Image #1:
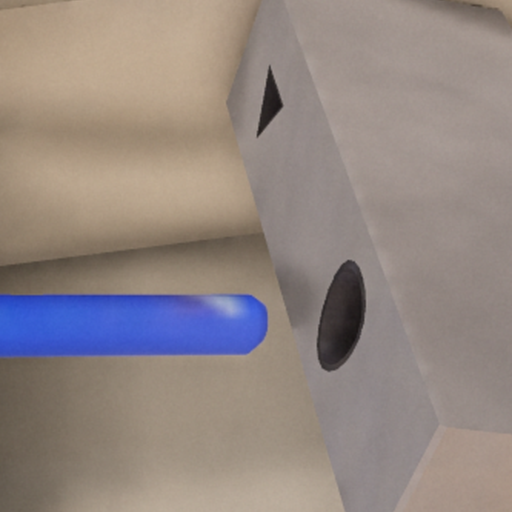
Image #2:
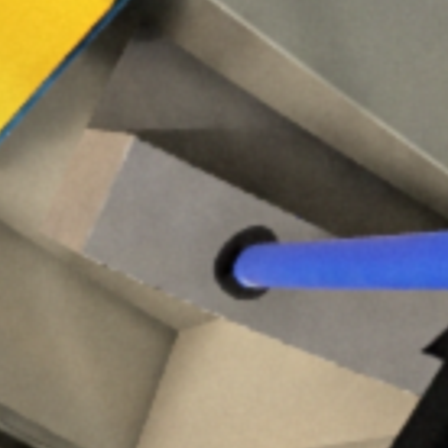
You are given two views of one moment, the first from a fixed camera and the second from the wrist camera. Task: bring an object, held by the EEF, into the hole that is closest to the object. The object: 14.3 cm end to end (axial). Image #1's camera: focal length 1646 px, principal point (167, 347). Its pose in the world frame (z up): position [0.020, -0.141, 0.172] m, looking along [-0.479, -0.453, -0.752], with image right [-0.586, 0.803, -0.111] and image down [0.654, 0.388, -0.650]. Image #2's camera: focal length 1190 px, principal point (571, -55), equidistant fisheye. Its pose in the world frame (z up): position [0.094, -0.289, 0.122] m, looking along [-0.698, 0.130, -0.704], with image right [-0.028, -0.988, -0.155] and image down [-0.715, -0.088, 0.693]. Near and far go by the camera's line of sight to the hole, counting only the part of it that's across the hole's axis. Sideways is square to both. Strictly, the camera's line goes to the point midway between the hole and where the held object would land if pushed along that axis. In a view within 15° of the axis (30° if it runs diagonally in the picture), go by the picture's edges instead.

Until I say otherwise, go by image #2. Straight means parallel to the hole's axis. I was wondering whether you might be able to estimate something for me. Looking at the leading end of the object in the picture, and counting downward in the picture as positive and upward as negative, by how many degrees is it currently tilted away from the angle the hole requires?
+8°
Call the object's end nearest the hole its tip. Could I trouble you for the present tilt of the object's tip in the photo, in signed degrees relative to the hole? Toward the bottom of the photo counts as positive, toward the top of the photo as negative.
+8°
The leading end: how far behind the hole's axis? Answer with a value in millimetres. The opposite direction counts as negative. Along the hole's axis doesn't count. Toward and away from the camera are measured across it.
-4.1
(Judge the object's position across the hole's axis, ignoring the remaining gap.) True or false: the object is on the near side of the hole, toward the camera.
True
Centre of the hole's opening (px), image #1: (340, 320)
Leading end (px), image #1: (265, 325)
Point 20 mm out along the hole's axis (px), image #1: (174, 299)
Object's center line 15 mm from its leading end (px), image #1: (133, 326)
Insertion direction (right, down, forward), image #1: [0.95, 0.11, 0.28]
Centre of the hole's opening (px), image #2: (248, 261)
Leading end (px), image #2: (248, 265)
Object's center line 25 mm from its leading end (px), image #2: (310, 264)
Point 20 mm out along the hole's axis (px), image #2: (293, 276)
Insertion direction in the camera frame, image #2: [-0.60, 0.11, 0.79]
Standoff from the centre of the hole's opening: 10.3 mm
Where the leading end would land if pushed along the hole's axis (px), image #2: (227, 258)
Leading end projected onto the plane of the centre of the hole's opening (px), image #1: (351, 336)
